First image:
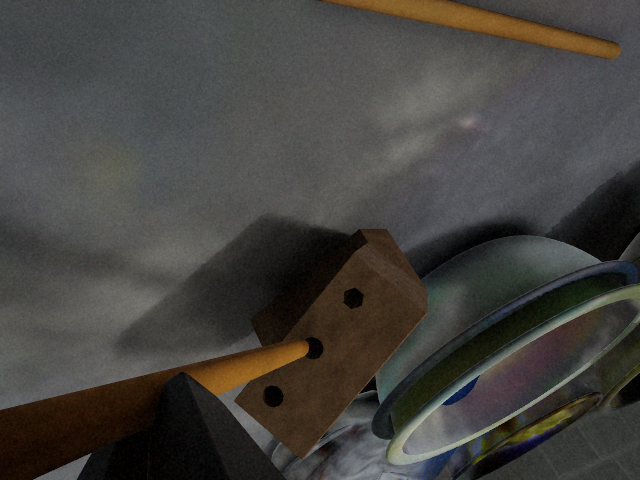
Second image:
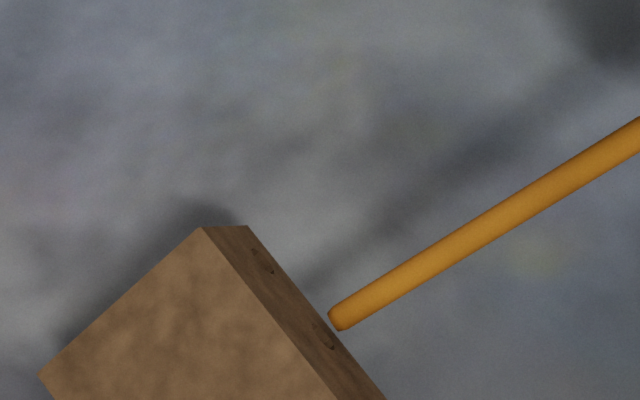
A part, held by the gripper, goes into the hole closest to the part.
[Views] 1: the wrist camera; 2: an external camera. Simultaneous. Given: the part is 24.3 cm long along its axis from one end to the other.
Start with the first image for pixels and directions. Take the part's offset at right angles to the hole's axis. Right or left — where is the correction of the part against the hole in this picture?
Right
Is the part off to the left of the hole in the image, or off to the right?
It's off to the left.
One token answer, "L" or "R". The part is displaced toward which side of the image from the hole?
L
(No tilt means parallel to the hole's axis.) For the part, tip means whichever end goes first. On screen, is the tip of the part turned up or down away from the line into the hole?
down
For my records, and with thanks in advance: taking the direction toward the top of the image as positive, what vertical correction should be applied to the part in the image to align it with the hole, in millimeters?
-1 mm
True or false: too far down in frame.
False
